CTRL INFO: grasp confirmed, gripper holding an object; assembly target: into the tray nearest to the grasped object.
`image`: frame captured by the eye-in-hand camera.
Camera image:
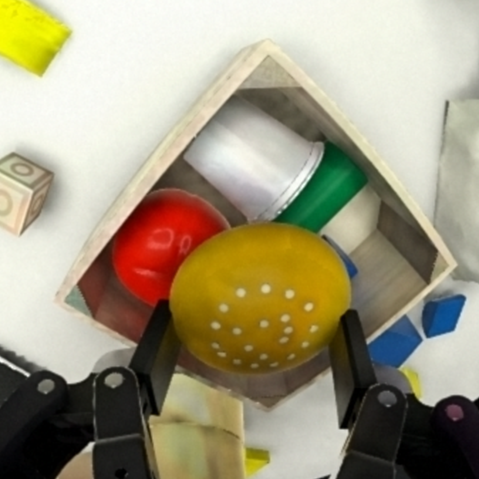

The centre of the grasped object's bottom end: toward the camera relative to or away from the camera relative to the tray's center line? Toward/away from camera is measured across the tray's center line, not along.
toward
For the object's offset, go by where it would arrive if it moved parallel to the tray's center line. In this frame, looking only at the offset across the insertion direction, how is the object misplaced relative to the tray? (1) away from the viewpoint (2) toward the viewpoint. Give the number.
2
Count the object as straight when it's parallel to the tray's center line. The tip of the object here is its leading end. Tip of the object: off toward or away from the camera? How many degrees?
Toward, 4°
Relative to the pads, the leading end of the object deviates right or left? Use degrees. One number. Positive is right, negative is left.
-10
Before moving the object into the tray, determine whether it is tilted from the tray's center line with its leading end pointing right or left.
right
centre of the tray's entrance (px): (271, 287)
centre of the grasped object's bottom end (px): (259, 296)
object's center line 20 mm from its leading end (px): (267, 336)
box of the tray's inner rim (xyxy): [64, 52, 449, 409]
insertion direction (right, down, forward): [-0.04, -0.48, 0.88]
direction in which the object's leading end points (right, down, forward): [-0.03, -0.54, 0.84]
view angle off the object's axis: 43°
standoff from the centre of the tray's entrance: 7.4 mm
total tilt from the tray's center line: 4°
